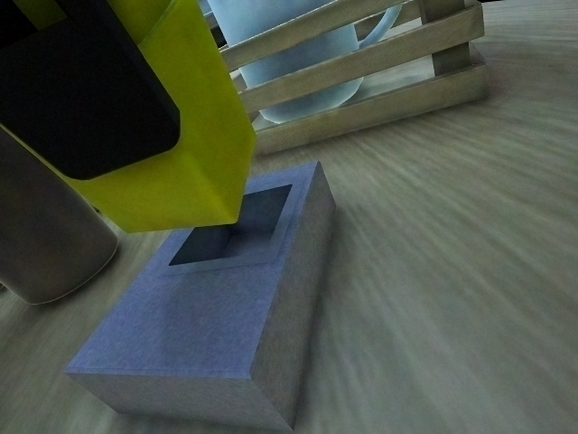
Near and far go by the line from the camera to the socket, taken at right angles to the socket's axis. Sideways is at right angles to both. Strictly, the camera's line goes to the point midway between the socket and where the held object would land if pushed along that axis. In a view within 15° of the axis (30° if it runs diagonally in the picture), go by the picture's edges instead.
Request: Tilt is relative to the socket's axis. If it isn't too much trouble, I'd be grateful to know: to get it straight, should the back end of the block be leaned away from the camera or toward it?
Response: Away
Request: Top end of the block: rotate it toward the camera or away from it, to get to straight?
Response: Away
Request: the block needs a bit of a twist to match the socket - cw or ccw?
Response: cw
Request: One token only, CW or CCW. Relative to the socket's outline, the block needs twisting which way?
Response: CW
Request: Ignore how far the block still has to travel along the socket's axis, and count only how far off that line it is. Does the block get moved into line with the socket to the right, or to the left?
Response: right
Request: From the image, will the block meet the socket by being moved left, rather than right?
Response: No
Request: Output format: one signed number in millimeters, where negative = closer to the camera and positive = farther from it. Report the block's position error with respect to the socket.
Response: -3.9
